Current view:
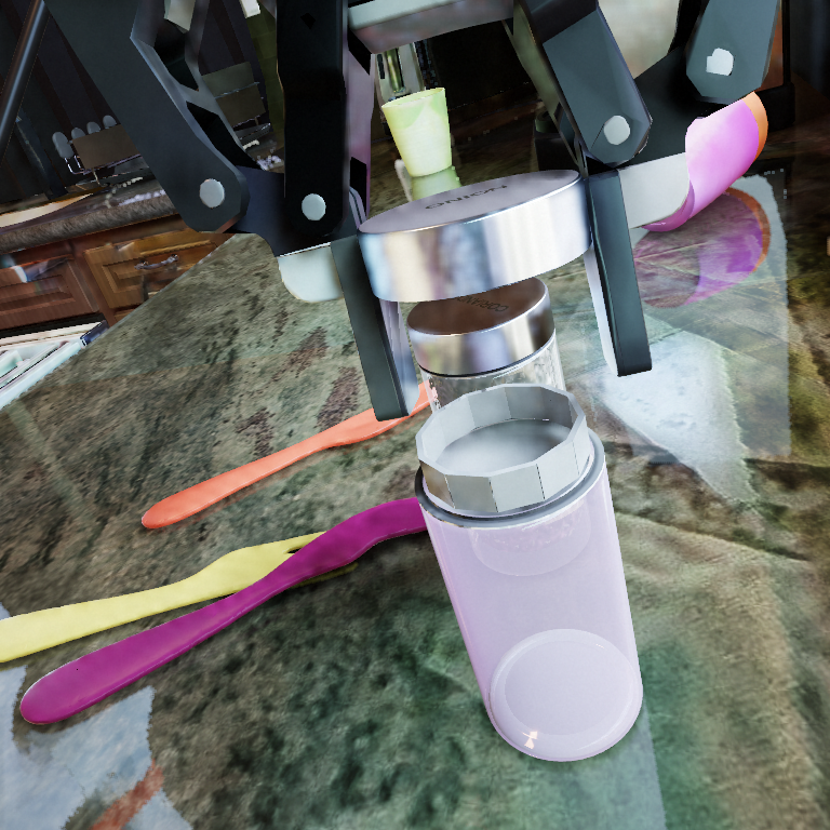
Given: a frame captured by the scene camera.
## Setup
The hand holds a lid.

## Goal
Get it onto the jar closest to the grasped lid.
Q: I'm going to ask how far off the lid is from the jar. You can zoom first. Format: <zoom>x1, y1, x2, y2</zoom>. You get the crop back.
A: <zoom>220, 70, 700, 550</zoom>
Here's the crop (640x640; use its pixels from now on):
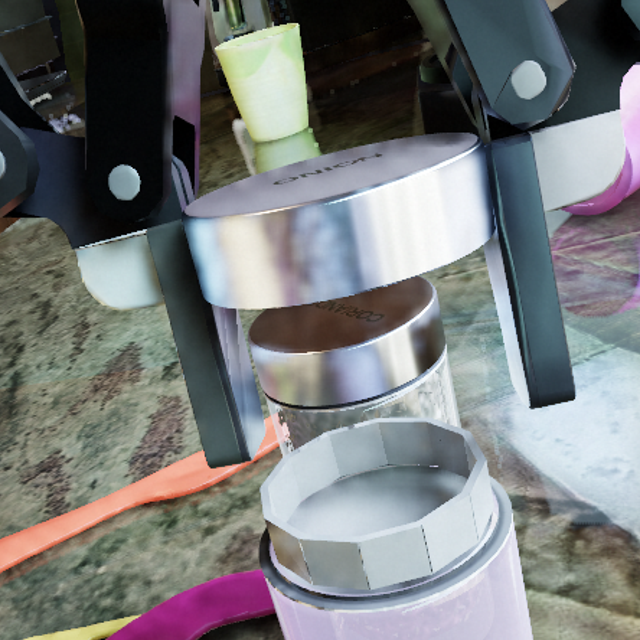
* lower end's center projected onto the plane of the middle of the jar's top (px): [393, 465]
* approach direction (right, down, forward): [0.26, 0.84, 0.47]

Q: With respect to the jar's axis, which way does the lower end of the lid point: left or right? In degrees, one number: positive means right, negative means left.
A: -1

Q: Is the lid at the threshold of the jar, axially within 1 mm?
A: no
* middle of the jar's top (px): [368, 474]
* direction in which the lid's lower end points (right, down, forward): [0.24, 0.89, 0.39]

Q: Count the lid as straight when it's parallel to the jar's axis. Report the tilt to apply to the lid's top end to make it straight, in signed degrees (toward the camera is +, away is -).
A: +6°

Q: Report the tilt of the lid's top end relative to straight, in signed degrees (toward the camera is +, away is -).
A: -6°

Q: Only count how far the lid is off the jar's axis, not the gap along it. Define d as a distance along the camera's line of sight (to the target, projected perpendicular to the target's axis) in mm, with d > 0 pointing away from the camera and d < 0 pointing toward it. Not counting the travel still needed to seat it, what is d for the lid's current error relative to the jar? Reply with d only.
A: 0.9

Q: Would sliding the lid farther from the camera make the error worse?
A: Yes
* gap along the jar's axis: 36.2 mm

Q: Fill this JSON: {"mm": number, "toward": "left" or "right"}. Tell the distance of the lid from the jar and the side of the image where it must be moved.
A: {"mm": 4.3, "toward": "left"}

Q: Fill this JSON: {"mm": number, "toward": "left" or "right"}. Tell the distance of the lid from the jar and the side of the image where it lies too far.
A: {"mm": 4.3, "toward": "right"}
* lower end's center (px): [346, 258]

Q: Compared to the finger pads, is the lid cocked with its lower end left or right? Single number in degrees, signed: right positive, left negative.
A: 0
